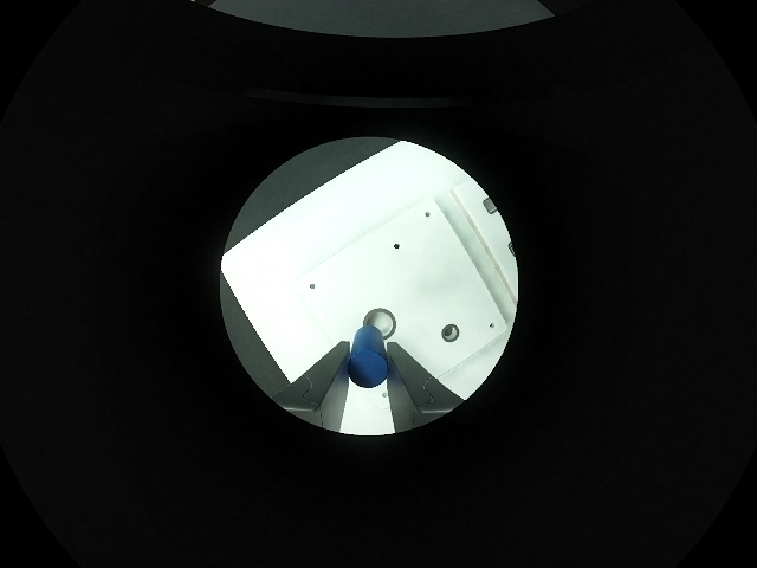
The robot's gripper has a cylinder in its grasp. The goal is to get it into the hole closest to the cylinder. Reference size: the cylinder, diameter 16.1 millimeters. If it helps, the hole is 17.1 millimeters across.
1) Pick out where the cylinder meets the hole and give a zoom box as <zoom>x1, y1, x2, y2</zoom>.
<zoom>310, 300, 430, 420</zoom>
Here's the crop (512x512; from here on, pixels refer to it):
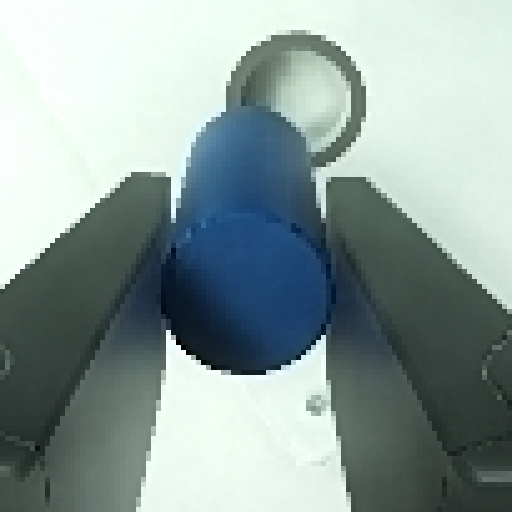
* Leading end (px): (250, 166)
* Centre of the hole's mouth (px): (296, 103)
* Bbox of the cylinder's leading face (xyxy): [188, 105, 311, 225]
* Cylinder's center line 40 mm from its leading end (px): (247, 265)
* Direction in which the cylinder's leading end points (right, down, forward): [-0.03, -0.05, 1.00]
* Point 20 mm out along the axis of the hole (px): (300, 129)
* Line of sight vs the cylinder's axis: 14°
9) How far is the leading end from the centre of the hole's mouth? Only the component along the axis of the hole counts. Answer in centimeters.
Can't tell exactly from nearly end-on: roughly 1.50 to 3.40 cm. A side view would settle it.
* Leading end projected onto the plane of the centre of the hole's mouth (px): (251, 118)
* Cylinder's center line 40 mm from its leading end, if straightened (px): (246, 261)
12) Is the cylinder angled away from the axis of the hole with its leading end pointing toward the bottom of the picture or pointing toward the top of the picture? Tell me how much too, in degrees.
Up, 1°
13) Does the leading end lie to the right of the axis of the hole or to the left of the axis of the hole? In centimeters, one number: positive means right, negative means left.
-0.69
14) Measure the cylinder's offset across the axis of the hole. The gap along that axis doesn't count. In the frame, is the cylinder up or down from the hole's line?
It's down from the line in the frame.
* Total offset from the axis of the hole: 0.73 cm
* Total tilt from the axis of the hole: 1°
